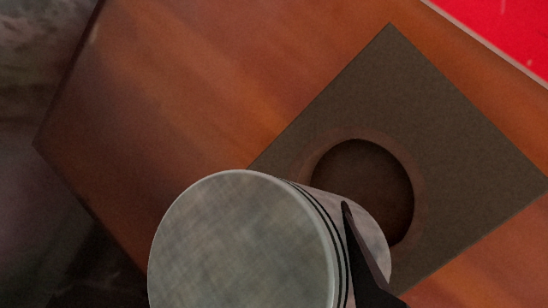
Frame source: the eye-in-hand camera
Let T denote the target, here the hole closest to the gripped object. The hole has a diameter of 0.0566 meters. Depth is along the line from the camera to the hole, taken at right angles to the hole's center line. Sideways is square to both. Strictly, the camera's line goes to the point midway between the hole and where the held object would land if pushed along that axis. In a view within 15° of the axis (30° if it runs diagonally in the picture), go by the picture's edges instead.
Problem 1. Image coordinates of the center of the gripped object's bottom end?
(320, 262)

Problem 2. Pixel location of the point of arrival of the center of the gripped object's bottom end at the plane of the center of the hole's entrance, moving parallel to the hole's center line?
(345, 245)

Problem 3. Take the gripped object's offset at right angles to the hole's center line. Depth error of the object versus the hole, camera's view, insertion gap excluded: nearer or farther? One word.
farther

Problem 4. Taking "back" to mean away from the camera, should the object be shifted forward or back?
forward

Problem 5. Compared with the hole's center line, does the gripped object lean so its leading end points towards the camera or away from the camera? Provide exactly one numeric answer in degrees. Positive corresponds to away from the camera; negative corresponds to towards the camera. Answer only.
8

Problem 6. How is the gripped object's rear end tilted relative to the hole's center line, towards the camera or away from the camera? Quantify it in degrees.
towards, 8°

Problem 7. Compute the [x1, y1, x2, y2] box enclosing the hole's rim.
[295, 138, 414, 260]

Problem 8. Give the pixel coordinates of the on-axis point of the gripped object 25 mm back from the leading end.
(295, 266)

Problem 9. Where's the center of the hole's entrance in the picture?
(350, 199)

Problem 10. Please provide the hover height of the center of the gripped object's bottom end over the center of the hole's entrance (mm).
32.1 mm

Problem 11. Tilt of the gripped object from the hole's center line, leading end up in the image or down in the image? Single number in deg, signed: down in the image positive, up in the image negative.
9

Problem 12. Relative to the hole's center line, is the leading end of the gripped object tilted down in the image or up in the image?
down

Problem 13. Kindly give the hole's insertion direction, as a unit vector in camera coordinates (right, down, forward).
[0.47, -0.03, 0.88]

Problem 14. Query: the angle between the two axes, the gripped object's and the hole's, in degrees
12°
